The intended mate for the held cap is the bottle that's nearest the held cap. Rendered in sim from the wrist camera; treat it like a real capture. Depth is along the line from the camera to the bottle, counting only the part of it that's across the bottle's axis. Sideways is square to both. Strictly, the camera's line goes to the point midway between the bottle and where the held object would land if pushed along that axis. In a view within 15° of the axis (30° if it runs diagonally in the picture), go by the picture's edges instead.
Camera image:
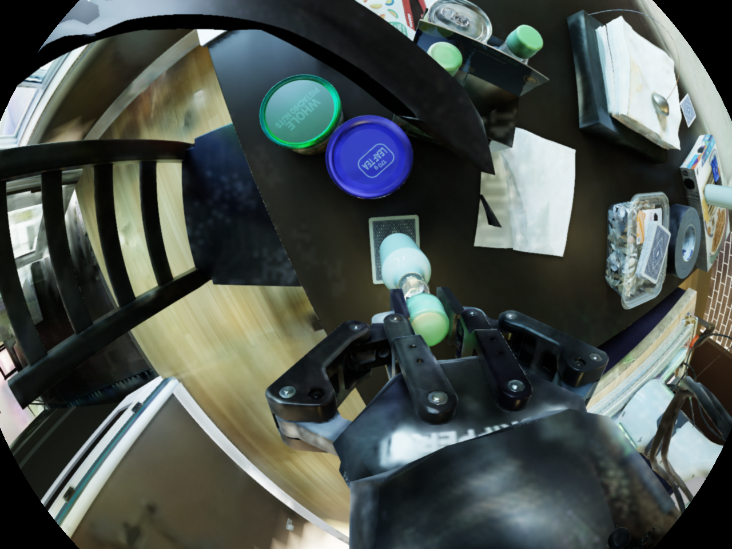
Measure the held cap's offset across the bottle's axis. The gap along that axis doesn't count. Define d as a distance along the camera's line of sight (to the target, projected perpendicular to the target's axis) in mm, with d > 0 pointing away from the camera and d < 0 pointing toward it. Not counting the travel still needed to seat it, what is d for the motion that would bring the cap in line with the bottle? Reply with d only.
6
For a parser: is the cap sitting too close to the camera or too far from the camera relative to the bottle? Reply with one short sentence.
It is too close to the camera.
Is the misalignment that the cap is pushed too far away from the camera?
No
